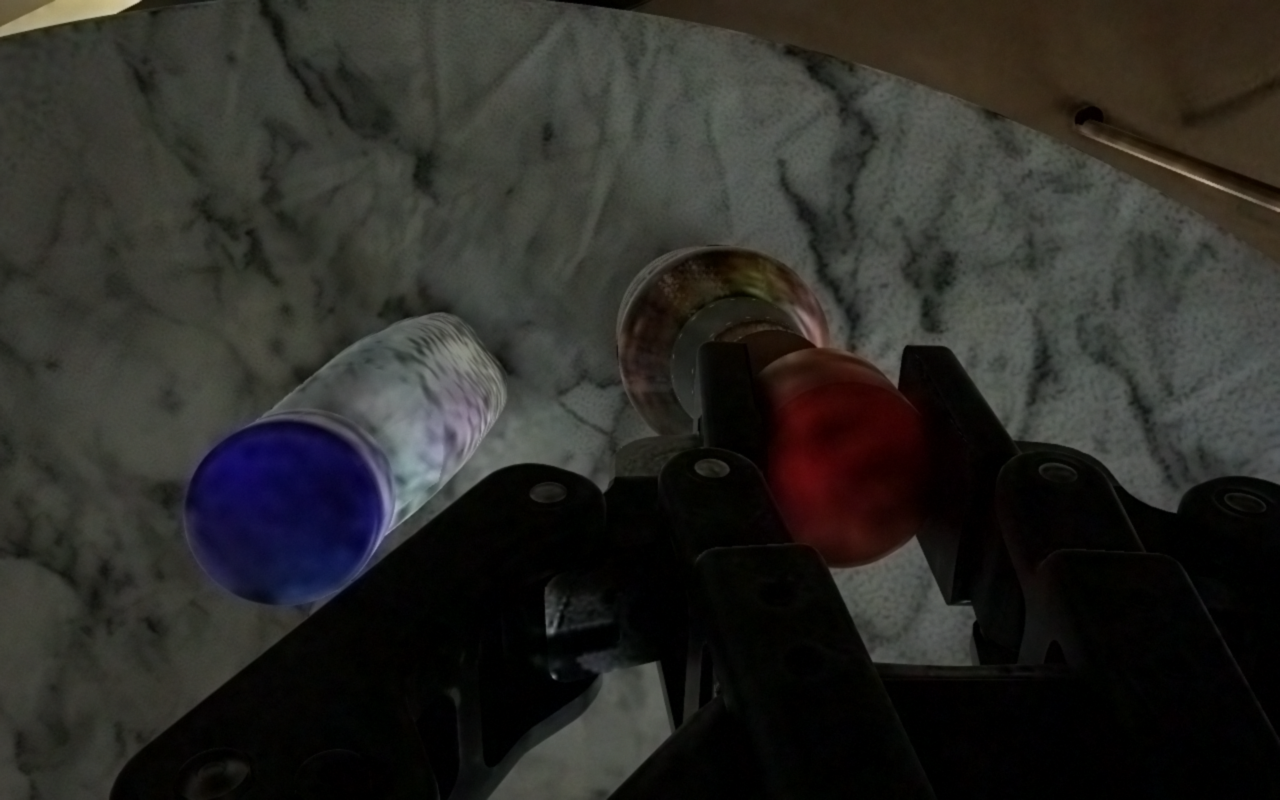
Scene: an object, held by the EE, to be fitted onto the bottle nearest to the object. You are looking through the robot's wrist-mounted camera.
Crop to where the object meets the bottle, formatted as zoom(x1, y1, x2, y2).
zoom(630, 260, 940, 570)
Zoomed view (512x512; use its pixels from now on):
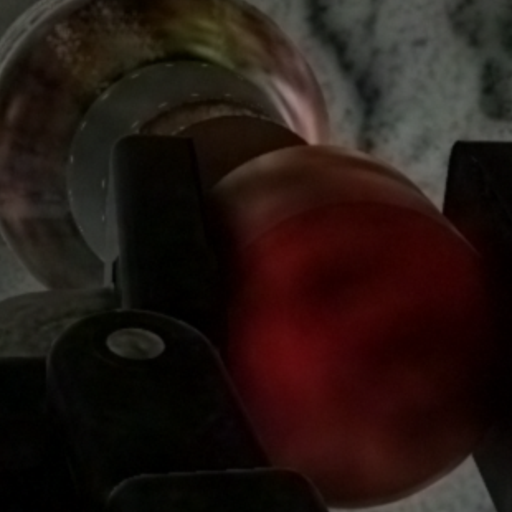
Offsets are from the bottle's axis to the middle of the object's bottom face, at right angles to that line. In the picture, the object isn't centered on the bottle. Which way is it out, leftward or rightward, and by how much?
Rightward, 5 mm
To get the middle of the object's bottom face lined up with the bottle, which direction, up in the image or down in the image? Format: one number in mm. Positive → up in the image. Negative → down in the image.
+4
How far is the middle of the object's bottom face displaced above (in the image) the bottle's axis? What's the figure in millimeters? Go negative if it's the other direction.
-4
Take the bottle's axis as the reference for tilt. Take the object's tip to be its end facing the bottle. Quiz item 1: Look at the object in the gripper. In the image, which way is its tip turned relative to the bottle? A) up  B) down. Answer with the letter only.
A
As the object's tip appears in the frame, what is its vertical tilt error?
Tip tilted up
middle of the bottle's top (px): (234, 224)
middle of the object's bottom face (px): (310, 285)
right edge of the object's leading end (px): (452, 284)
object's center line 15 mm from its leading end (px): (343, 333)
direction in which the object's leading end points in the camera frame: [-0.03, -0.23, 0.97]
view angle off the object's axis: 18.5°
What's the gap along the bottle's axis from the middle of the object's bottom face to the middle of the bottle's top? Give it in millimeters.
Can't tell exactly from nearly end-on: roughly 9 to 28 mm. A side view would settle it.
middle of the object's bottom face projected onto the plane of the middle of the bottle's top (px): (283, 261)
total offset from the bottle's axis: 6 mm
